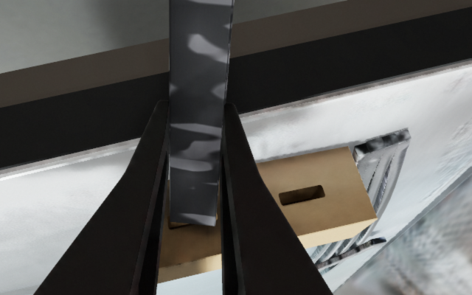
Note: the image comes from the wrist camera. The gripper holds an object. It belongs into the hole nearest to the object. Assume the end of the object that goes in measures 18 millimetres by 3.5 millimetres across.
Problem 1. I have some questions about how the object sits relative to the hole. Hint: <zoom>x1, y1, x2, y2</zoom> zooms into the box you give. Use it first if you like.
<zoom>100, 50, 310, 260</zoom>
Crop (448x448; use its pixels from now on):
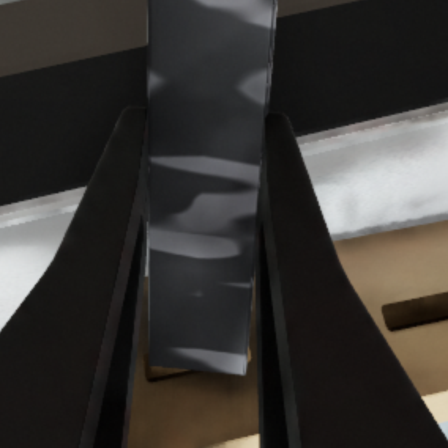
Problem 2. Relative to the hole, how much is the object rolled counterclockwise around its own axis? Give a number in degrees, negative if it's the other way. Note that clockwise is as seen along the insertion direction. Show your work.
Across its leading end, its midline runs from (149, 360) to (246, 370)
Matched to the hole, that would run from (149, 373) to (245, 357)
So it's rolled about 20° clockwise
Final answer: -20
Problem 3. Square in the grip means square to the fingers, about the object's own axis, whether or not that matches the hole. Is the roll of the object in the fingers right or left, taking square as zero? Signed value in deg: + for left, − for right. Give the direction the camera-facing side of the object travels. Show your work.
Across its leading end, its midline runs from (149, 360) to (246, 370)
Square in the fingers, that would run from (148, 364) to (246, 366)
So it's rolled about 6° left
Final answer: 6
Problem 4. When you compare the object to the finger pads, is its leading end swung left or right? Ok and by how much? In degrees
0°
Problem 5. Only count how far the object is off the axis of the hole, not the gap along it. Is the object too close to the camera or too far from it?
Too close
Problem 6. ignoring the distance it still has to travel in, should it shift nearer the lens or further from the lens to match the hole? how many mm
further from the lens, 2.5 mm
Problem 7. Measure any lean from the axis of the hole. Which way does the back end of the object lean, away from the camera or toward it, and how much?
Away from the camera, 23 degrees.
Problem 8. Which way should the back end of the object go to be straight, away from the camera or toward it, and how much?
Toward the camera, 23 degrees.
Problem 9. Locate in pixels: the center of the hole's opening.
(197, 357)
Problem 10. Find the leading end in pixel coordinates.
(198, 365)
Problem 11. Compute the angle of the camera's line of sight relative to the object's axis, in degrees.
40
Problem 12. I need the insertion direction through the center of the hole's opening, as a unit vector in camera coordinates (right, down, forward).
[-0.11, 0.45, 0.89]
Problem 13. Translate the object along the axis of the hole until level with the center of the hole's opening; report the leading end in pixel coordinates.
(197, 370)
